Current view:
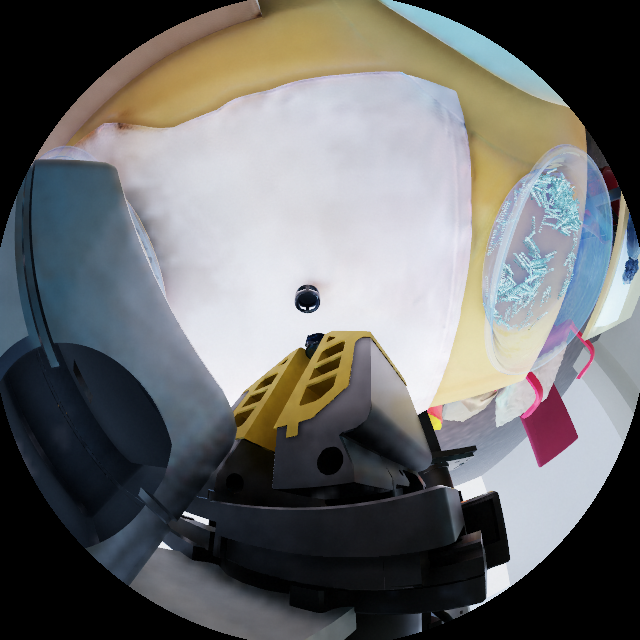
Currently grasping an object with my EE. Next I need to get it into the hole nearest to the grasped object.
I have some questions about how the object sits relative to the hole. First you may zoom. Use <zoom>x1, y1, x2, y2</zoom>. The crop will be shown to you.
<zoom>290, 270, 390, 370</zoom>
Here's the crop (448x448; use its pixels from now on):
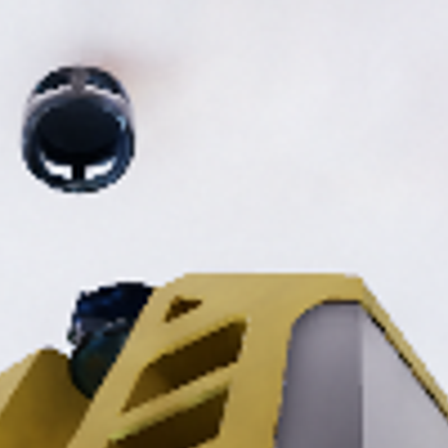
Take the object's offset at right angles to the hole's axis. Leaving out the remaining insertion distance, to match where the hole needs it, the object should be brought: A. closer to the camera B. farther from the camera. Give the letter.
A
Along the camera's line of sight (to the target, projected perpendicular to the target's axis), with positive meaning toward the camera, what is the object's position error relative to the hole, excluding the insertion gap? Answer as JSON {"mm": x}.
{"mm": -3.5}
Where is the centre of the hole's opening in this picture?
(78, 147)
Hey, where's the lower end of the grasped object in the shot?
(129, 323)
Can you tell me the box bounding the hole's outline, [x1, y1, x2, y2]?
[29, 104, 126, 187]
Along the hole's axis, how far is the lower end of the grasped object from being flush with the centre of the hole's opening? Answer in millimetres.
34.0 mm
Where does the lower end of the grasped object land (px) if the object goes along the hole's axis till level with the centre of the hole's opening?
(124, 169)
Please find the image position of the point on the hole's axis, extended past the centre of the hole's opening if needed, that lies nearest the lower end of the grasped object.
(71, 298)
